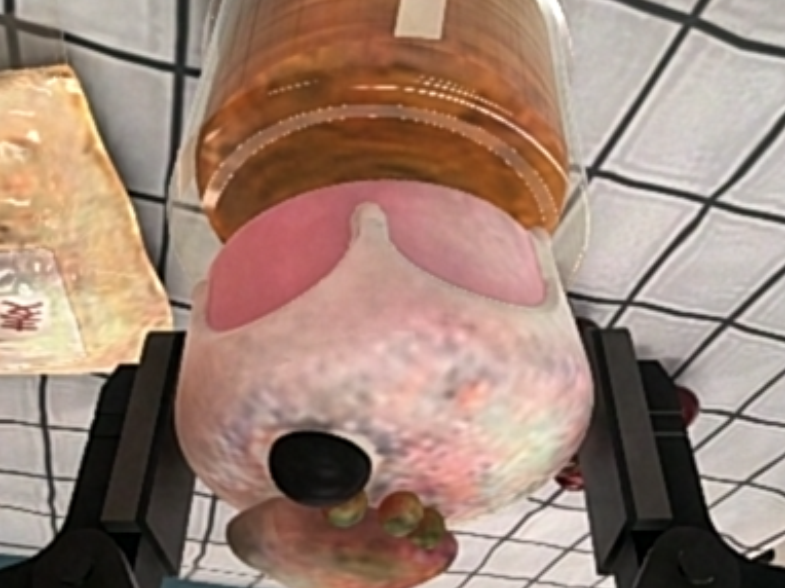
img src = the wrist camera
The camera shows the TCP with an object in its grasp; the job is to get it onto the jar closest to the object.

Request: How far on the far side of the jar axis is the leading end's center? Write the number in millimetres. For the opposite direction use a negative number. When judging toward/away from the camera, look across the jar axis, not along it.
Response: 4
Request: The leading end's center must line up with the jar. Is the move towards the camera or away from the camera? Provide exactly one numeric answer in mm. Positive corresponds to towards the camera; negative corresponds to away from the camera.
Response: 4
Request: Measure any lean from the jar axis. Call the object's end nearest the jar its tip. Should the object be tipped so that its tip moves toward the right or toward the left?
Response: Its tip should move toward the right.
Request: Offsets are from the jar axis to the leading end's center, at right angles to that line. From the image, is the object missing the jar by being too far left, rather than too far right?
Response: No
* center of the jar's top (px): (378,254)
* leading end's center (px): (382,294)
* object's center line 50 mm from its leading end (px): (404,543)
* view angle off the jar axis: 47°
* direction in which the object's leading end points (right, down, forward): [-0.07, -0.80, 0.59]
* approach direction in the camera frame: [0.03, -0.80, 0.61]
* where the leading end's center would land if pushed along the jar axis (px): (383,269)
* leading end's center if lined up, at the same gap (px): (377,279)
